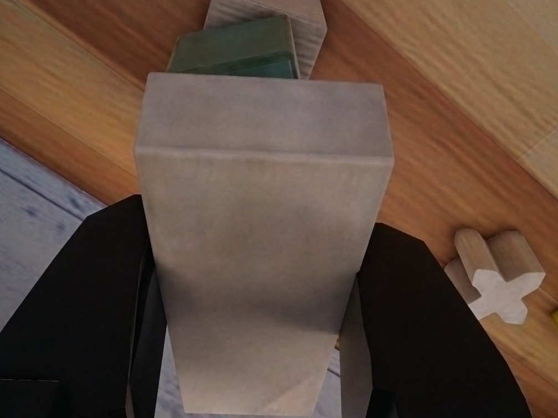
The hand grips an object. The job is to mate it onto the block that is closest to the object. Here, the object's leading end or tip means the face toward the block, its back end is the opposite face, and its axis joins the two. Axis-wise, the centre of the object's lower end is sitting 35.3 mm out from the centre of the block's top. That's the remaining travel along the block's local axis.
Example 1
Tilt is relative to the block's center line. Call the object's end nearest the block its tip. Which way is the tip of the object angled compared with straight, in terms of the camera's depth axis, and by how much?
Toward the camera, 19°
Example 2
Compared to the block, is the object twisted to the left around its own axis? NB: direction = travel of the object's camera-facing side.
No
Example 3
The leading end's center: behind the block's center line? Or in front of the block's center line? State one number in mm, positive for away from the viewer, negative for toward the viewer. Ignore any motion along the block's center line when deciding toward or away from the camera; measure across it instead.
10
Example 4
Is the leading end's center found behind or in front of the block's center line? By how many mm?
10 mm behind
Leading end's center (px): x=255, y=262
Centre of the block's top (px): x=241, y=127
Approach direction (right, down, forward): [-0.01, -0.56, 0.83]
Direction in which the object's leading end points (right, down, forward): [0.01, -0.80, 0.60]
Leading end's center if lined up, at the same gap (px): x=234, y=217
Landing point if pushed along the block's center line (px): x=258, y=167
